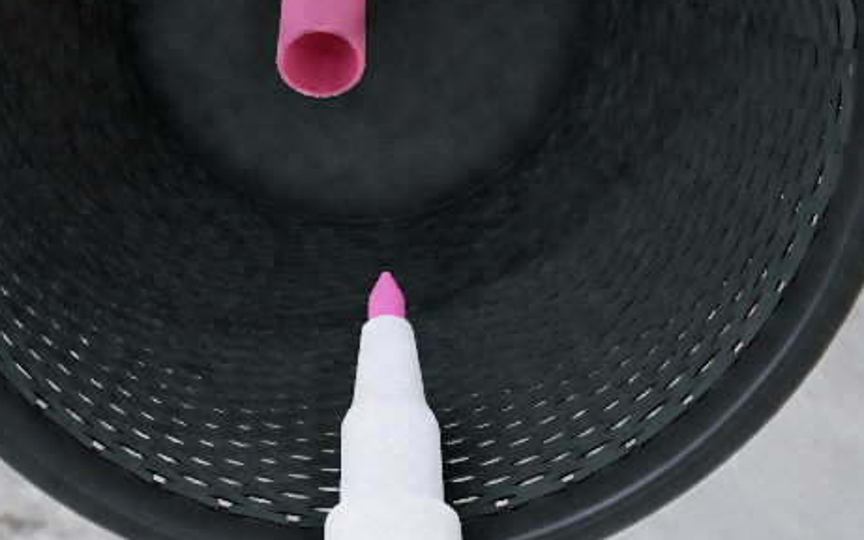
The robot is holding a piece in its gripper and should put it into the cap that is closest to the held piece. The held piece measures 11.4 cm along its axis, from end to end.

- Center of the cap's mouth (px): [321, 63]
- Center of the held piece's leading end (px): [385, 274]
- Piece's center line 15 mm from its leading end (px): [389, 417]
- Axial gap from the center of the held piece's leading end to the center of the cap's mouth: 34 mm
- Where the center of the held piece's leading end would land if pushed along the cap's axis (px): [379, 62]
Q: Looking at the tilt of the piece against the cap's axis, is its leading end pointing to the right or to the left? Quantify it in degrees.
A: 0 degrees
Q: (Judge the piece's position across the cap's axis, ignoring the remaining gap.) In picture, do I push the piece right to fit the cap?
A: No
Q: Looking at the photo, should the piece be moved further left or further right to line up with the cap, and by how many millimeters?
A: Further left, 7 mm
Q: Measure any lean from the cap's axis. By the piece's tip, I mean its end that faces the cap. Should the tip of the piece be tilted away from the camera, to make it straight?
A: Yes
